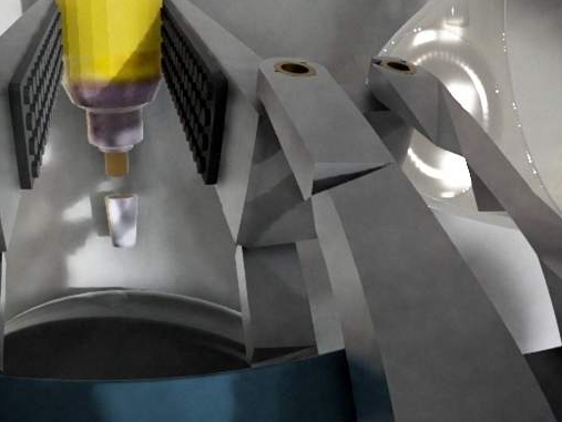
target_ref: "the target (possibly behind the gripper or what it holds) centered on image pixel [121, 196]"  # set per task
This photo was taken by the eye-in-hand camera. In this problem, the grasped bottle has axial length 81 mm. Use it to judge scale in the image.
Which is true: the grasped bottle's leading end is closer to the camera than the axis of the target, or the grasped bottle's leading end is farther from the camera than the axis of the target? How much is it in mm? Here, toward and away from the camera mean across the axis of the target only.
Unclear from this view: probably between 5 mm closer and 5 mm farther. I'd look again from closer, or from another side.
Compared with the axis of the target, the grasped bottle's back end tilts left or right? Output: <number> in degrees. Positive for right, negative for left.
+1
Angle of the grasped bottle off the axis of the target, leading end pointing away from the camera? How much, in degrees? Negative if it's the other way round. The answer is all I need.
+16
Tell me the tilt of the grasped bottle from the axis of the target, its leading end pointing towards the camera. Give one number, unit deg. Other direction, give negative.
-16
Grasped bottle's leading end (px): (117, 172)
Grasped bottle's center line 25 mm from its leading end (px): (113, 98)
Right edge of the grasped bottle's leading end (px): (128, 172)
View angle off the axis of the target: 81 degrees
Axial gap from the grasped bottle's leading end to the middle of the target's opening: 8 mm
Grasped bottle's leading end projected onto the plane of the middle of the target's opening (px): (118, 195)
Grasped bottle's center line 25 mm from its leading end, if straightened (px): (112, 97)
